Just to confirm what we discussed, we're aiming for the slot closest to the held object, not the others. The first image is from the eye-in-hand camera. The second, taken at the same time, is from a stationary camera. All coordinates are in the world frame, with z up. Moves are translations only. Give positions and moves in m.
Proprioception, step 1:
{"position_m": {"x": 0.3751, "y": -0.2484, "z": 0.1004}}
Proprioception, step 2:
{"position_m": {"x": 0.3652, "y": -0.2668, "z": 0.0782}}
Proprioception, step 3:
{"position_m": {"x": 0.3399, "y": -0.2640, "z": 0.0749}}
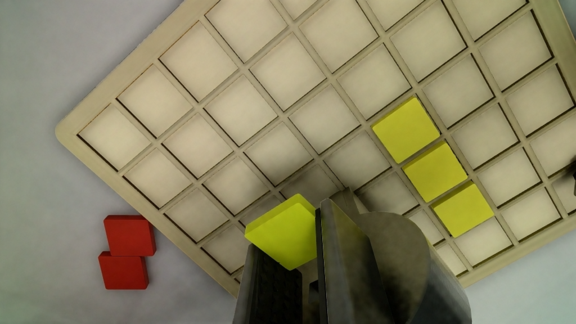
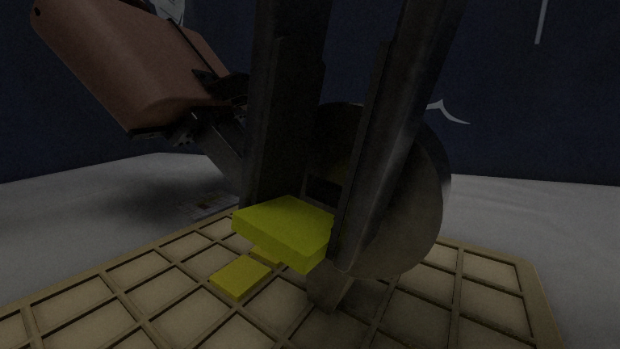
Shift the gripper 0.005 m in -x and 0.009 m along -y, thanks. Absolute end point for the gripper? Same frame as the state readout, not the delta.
{"x": 0.3349, "y": -0.2730, "z": 0.0749}

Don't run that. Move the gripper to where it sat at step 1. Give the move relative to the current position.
{"x": 0.0352, "y": 0.0156, "z": 0.0255}
